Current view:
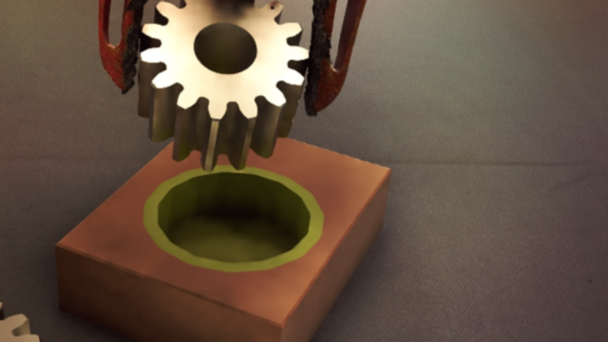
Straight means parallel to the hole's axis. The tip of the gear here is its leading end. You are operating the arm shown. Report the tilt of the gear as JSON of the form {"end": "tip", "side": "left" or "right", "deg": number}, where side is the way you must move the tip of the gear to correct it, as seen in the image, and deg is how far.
{"end": "tip", "side": "right", "deg": 4}

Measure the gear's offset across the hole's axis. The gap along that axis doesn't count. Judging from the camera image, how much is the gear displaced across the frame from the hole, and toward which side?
6.5 mm toward the left

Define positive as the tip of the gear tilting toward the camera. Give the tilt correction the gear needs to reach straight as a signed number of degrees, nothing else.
27

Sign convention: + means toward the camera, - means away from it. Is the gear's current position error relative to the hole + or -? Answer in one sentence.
The error is +.
